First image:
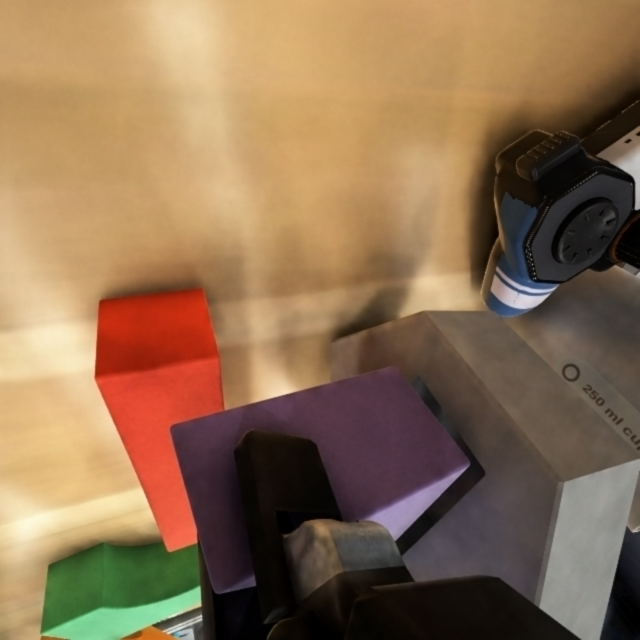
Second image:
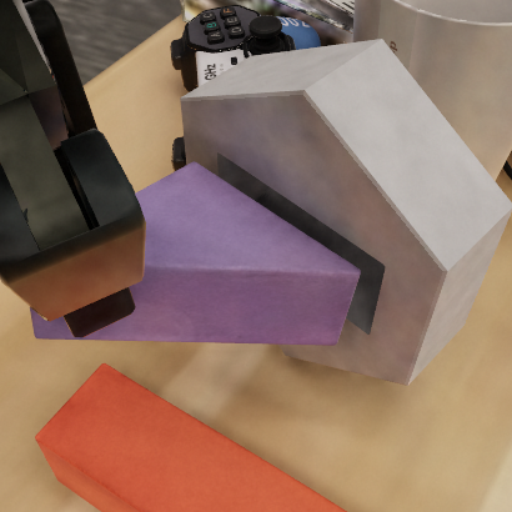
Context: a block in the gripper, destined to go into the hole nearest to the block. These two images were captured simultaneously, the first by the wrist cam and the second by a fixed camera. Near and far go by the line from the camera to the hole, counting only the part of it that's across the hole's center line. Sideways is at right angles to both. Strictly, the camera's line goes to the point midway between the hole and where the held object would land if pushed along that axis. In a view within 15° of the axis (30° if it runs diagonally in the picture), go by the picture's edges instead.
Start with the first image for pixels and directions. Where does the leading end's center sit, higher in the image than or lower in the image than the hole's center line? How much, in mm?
higher, 4.6 mm

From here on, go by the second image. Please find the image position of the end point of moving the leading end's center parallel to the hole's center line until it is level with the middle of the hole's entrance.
[280, 239]

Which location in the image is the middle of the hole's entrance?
[292, 242]

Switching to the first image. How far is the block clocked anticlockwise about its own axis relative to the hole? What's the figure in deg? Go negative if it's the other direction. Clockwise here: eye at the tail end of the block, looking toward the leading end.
-2

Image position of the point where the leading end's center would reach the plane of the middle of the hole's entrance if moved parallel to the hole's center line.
[404, 464]

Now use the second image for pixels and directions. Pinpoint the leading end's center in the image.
[266, 250]

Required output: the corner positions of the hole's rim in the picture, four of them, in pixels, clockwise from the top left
[217, 151], [386, 265], [369, 335], [220, 225]

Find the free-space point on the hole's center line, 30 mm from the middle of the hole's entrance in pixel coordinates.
[233, 291]

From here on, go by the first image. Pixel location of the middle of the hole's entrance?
[401, 478]

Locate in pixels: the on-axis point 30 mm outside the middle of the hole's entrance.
[333, 494]

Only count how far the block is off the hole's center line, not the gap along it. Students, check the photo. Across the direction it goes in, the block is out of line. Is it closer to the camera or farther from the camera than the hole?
Closer

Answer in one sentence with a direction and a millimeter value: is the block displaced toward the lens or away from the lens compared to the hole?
It is displaced 4.3 mm toward the lens.

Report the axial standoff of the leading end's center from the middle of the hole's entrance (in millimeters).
7.7 mm

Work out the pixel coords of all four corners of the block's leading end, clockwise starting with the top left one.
[396, 363], [474, 463], [381, 556], [335, 470]

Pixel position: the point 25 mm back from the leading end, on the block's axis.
[332, 492]

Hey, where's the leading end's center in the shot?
[388, 467]

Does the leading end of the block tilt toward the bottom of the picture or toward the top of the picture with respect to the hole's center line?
up

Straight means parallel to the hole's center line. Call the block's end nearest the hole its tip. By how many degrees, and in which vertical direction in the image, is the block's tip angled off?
9° up

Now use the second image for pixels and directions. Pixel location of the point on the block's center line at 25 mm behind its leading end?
[218, 286]
